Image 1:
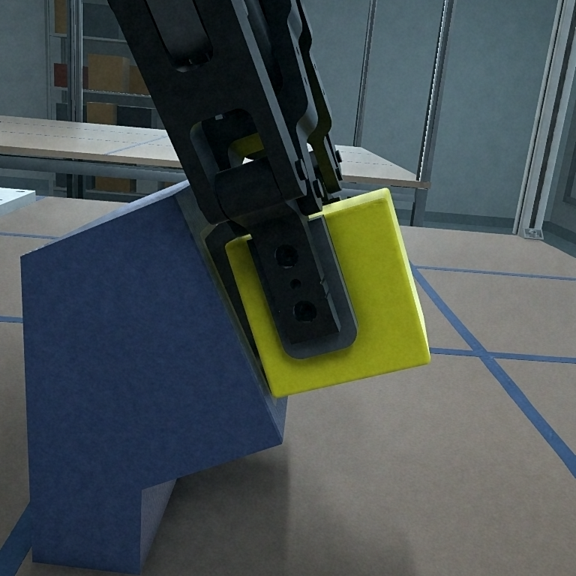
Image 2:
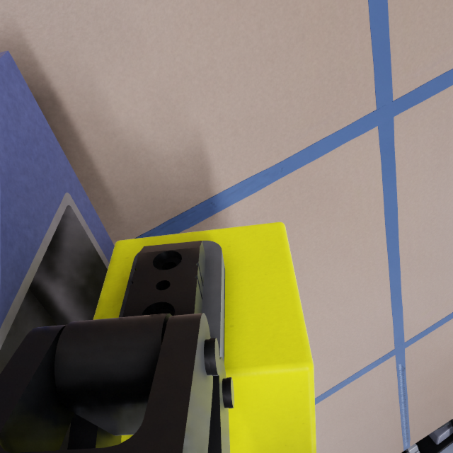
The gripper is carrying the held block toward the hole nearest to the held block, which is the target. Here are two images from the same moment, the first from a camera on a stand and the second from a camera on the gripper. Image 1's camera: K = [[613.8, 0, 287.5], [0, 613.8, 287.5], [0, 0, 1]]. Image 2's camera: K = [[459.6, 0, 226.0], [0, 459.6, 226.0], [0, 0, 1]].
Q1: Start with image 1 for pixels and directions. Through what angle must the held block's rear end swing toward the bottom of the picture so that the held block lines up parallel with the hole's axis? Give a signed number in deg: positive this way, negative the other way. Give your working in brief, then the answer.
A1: Leading end at (264, 304)
30 mm back along its center line: (350, 282)
If it were straight, that would be at (348, 273)
The difference has a component of 8.2 px toward the bottom of the picture
At about 3.04 px/mm, that's 8.2 / 3.04 = 2.7 mm
Its rear end leans asin(2.7 / 30) = 5° that way, so its leading end points toward the top of the picture
So: -5
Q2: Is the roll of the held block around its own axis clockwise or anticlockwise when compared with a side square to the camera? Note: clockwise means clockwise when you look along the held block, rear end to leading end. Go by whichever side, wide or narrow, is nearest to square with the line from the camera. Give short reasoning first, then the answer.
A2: Across its leading end, its midline runs from (242, 233) to (286, 372)
Square to the camera, that would run from (246, 232) to (283, 376)
So it's rolled about 11° anticlockwise
So: anticlockwise
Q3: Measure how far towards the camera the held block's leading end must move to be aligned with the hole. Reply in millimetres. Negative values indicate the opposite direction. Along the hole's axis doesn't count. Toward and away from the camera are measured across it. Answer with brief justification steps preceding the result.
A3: Image 1: leading end at (264, 304), hole at (249, 296)
Image 2: leading end at (122, 363), hole at (84, 350)
Let g be the gap along the axis, d the offset away from image 1's camera, and s the offset downward in image 1
s ≈ 4.5 mm
In image 1 it looks 3.9 mm out along the axis: 0.98 g + 0.21 d = 3.9
In image 2 it looks 4.5 mm across the axis (down is positive): -0.76 d - 0.65 s = 4.5
Solving: g = 6.1 mm, d = -9.8 mm
So: -9.8
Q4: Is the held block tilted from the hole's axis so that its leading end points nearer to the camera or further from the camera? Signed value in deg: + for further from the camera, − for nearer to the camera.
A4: 4
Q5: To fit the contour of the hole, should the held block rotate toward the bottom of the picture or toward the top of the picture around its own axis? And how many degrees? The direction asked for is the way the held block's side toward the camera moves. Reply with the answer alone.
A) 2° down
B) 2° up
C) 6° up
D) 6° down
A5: D
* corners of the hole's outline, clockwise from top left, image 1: (229, 210), (283, 337), (273, 398), (204, 239)
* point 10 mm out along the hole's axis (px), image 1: (275, 286)
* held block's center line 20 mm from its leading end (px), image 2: (193, 356)
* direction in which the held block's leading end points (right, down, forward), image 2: [-0.99, 0.12, 0.06]
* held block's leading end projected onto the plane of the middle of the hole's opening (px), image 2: (101, 365)
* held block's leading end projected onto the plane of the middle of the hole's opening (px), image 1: (248, 310)
